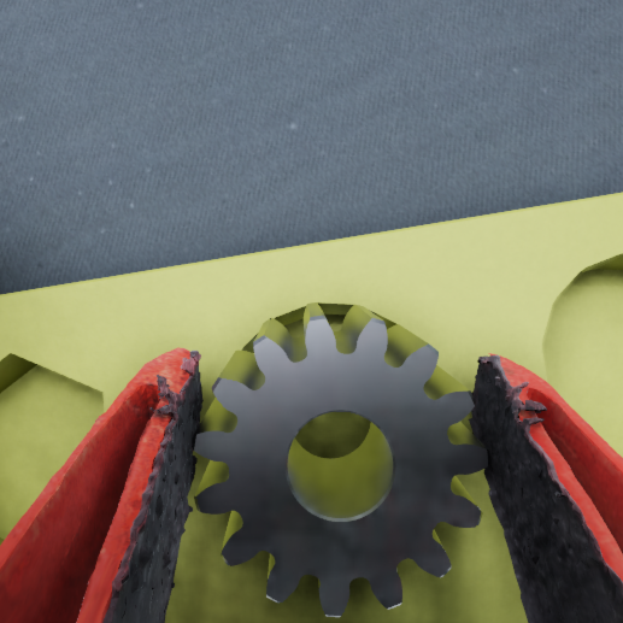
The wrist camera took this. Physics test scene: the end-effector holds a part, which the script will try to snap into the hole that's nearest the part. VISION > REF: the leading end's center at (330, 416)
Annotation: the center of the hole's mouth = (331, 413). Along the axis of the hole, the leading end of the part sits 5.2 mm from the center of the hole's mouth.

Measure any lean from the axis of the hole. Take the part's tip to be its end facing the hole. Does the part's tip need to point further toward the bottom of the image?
Yes

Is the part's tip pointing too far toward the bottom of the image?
No

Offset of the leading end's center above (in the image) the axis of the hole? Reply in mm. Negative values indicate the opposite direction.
-0.6

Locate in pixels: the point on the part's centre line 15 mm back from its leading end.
(335, 442)

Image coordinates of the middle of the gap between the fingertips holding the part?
(334, 400)

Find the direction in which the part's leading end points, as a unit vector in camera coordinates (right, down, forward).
[0.01, 0.03, 1.00]

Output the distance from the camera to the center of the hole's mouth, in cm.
11.9 cm

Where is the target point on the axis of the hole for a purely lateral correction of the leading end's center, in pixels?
(331, 413)

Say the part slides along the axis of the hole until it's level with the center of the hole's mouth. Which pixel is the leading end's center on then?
(330, 416)

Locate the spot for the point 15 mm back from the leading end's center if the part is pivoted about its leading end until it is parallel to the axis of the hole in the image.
(329, 419)
